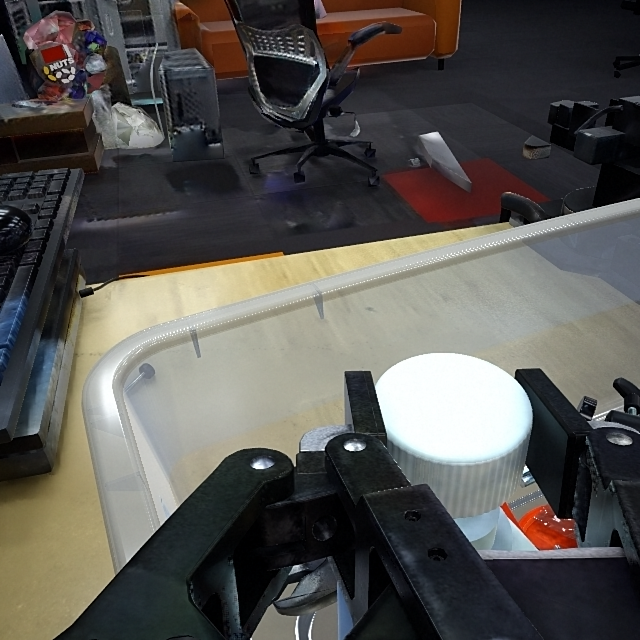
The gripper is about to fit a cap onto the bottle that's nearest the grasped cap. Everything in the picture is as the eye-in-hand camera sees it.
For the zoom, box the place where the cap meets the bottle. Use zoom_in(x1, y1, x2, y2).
zoom_in(330, 360, 600, 630)
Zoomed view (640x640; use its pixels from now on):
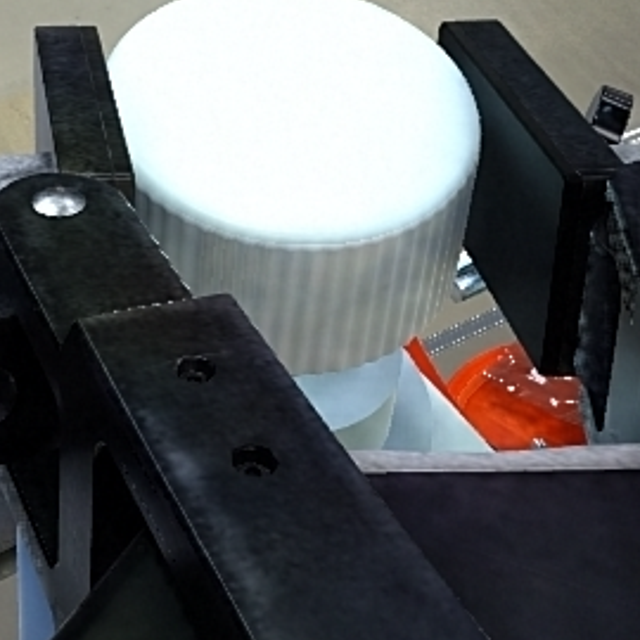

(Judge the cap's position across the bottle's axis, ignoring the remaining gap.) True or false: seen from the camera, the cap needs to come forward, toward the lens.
False

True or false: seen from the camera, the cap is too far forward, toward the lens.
True

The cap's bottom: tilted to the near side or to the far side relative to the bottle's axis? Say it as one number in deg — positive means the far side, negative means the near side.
3

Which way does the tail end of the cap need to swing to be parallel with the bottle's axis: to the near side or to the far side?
far side

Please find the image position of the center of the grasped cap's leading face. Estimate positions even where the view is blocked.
[272, 226]

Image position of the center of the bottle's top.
[286, 337]

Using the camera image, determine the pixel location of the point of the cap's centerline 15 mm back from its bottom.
[281, 132]

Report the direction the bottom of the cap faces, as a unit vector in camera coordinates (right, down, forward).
[0.05, 0.81, 0.59]

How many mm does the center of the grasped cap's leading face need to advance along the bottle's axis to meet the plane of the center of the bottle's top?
23 mm

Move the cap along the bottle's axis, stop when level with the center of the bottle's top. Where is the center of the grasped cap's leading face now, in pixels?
[256, 358]
